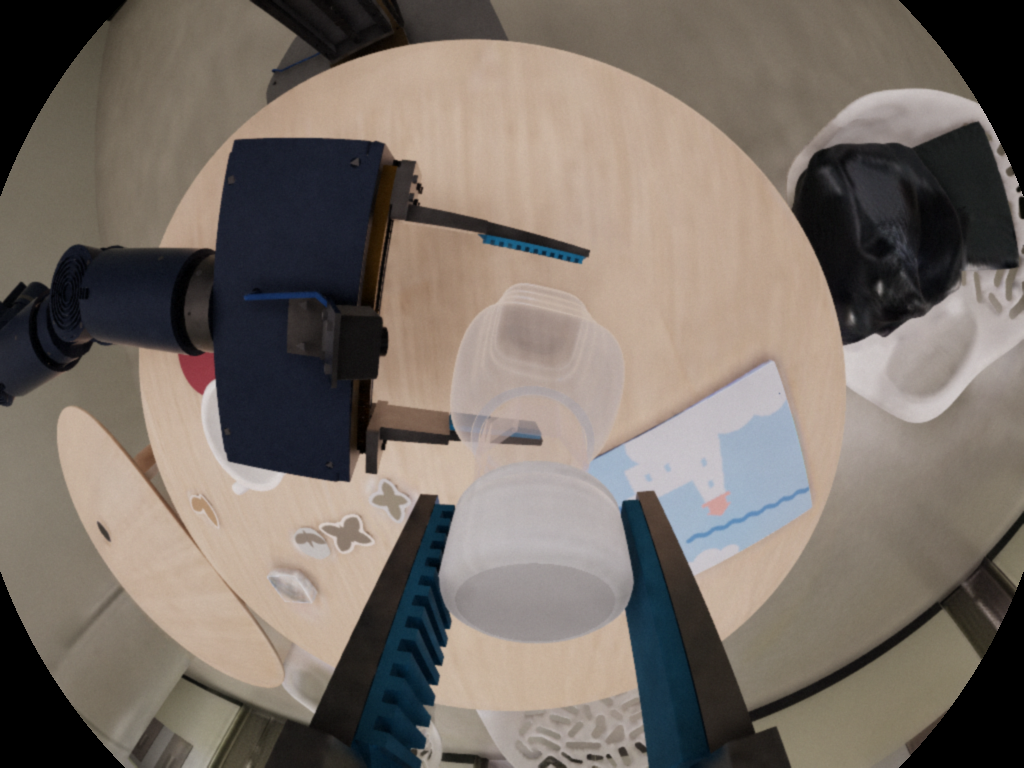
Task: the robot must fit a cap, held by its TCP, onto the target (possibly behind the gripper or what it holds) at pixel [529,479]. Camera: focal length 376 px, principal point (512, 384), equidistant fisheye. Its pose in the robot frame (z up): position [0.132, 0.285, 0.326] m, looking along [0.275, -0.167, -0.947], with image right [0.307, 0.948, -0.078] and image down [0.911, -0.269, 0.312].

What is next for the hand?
Swing the cap's back end 7° closer to the camera, pivoting on its leading end. Shift the cap 2 mm left and 2 mm closer to the camera. Then push it straight on.
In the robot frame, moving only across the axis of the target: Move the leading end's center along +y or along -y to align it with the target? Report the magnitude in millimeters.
1 mm -y
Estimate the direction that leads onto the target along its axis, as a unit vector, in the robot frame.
[0.00, 0.00, -1.00]
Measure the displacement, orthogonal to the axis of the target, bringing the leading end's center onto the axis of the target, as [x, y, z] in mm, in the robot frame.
[-2.1, -1.4, 0.0]
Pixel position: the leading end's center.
(537, 517)
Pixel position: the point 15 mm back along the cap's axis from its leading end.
(535, 576)
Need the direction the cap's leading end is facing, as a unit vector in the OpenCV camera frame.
[0.06, -0.43, 0.90]
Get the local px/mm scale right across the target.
4.4
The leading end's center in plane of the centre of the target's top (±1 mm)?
No
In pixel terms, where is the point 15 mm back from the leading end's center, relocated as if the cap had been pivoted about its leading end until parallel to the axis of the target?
(535, 570)
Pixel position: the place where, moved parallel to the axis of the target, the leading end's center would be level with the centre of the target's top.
(538, 485)
